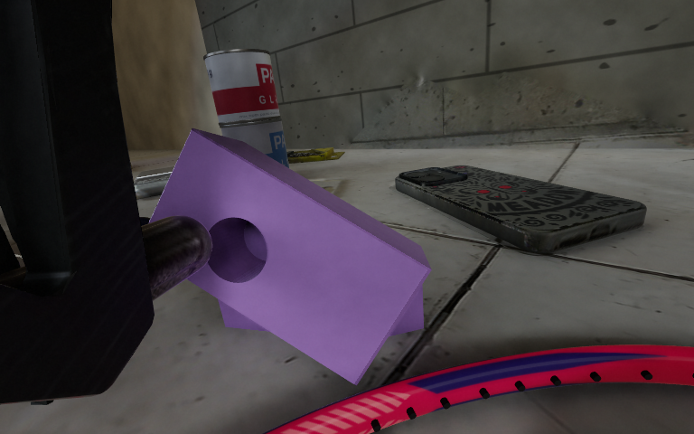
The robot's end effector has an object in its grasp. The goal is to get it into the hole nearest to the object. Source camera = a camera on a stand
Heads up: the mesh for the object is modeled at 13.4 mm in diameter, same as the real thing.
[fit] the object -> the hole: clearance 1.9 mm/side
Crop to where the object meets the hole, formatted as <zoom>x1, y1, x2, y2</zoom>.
<zoom>130, 150, 300, 320</zoom>
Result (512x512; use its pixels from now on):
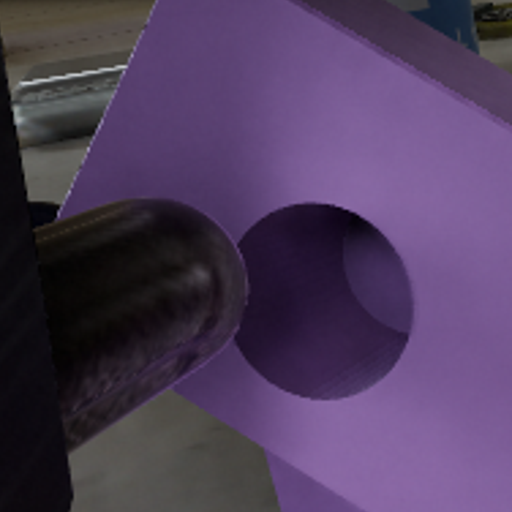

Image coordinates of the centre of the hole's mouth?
[317, 302]

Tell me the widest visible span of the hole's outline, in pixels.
202 px

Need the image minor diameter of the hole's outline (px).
185 px

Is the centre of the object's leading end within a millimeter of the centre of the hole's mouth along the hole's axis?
no

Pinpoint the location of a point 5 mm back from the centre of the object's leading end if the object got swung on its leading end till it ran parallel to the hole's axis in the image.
[140, 284]

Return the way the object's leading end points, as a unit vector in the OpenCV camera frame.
[0.14, -0.23, 0.96]

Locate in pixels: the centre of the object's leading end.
[183, 272]

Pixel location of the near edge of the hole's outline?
[406, 270]

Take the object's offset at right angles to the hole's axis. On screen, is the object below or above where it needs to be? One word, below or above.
above

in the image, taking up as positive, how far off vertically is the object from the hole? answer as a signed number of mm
+6.0 mm

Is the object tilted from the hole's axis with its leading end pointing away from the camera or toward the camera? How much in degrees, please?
toward, 3 degrees

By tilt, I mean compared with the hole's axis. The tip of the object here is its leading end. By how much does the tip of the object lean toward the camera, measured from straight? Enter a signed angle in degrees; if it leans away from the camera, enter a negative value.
3°

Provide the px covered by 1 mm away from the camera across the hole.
10.9

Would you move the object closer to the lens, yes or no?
Yes

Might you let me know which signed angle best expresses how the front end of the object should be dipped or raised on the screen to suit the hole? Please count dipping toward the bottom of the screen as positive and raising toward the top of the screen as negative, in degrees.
+7°

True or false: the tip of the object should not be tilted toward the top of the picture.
True

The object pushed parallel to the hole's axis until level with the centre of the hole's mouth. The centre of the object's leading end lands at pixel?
[250, 252]

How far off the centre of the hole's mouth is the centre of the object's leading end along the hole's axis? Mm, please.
9.3 mm
